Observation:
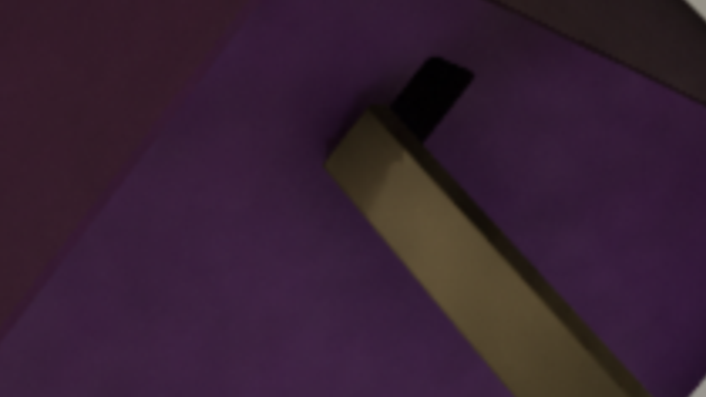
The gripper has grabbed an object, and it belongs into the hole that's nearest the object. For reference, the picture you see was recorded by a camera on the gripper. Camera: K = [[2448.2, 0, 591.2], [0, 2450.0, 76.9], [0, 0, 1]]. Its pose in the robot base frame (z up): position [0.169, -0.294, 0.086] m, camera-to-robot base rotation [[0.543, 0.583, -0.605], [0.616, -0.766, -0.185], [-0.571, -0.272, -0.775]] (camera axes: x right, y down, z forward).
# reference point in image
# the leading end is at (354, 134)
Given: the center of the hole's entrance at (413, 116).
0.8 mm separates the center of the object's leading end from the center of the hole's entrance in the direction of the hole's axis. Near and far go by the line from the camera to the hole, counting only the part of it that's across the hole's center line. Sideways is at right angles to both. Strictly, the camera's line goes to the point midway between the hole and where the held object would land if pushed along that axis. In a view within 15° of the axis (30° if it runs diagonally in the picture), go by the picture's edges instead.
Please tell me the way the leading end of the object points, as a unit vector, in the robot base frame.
[-0.96, 0.07, 0.27]

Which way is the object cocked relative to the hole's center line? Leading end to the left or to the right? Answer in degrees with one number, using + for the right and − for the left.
-1

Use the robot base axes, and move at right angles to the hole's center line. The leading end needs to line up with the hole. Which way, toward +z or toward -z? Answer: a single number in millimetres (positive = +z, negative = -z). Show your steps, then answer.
Move to the right ≈ 4.1 mm, along [0.00, 0.95, -0.33]
Move away from the viewer ≈ 3.6 mm, along [0.00, -0.33, -0.95]
z: 4.1 × -0.33 + 3.6 × -0.95 = -4.8 mm
Final answer: -4.8

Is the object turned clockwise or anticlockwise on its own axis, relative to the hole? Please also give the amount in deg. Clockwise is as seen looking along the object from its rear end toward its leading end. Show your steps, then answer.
Across its leading end, its midline runs from (330, 165) to (378, 104)
Matched to the hole, that would run from (327, 165) to (381, 104)
So it's rolled about 7° anticlockwise
Final answer: anticlockwise, 7 degrees

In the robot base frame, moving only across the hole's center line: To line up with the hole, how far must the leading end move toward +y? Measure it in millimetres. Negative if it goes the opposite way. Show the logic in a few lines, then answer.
Move to the right ≈ 4.1 mm, along [0.00, 0.95, -0.33]
Move away from the viewer ≈ 3.6 mm, along [0.00, -0.33, -0.95]
y: 4.1 × 0.95 + 3.6 × -0.33 = 2.7 mm
Final answer: 2.7

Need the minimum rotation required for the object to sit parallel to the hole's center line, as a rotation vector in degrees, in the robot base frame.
[0, -16, 4]

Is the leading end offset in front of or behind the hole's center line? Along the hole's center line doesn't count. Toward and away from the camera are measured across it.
in front

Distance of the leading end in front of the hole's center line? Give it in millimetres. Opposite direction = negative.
3.6

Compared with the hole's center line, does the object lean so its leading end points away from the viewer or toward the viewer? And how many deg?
toward, 16 degrees

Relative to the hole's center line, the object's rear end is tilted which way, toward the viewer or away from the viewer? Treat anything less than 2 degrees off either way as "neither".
away

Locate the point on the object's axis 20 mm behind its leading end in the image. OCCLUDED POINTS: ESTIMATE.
(529, 337)

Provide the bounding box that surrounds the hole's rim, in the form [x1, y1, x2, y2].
[348, 53, 477, 177]

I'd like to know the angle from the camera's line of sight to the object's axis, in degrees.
67 degrees

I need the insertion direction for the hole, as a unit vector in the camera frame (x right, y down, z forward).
[-0.54, -0.58, 0.60]

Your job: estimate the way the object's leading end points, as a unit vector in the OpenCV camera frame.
[-0.64, -0.69, 0.35]

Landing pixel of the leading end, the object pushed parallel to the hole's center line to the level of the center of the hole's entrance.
(348, 128)

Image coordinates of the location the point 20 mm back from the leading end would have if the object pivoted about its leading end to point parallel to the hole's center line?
(499, 314)
